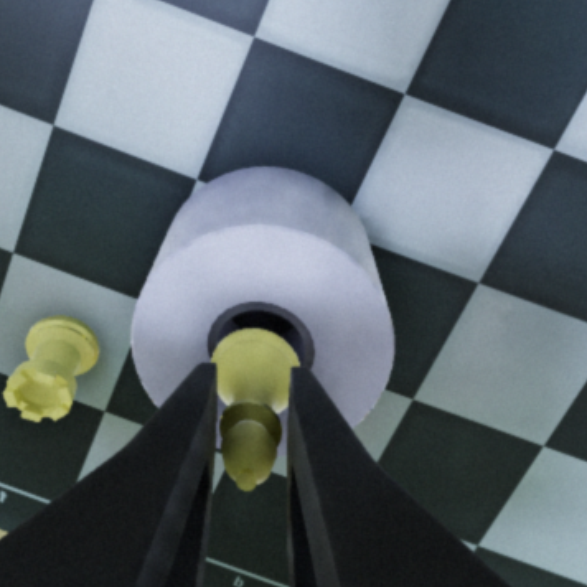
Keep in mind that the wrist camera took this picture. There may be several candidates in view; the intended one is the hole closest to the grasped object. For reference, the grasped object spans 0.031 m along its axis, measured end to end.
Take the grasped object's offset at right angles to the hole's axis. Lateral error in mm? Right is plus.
-1 mm
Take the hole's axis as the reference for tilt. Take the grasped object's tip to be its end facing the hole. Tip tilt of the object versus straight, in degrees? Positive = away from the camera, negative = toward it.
+6°
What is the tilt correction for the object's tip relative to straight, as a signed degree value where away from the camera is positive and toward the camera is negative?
-6°
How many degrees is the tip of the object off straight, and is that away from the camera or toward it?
6°, away from the camera
